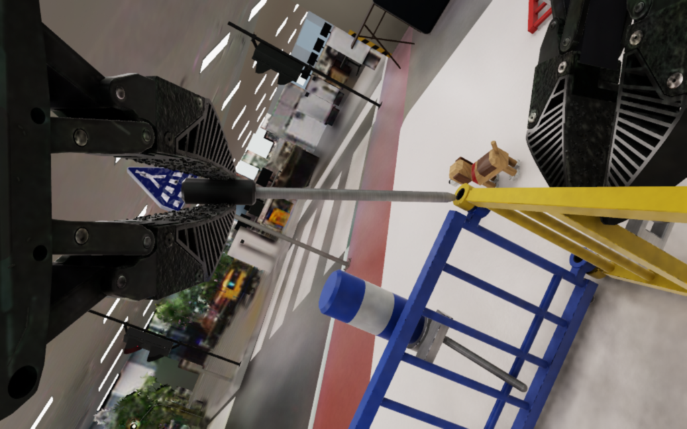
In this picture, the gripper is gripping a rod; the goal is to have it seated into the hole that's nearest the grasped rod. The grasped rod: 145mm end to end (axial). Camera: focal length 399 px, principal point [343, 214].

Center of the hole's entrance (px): [460, 194]
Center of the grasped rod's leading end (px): [454, 197]
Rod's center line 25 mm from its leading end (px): [412, 196]
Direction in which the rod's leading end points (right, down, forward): [0.98, 0.01, 0.20]
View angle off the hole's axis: 64°
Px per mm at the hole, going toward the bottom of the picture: 1.8
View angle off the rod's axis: 63°
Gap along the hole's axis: 2.2 mm
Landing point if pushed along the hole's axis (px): [458, 199]
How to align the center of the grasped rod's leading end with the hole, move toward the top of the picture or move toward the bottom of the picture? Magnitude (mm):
3.1 mm up
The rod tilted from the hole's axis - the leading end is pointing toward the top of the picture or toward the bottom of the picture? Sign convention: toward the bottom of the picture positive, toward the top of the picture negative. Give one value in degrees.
-24
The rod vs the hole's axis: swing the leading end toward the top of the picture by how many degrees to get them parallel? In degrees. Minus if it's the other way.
-24
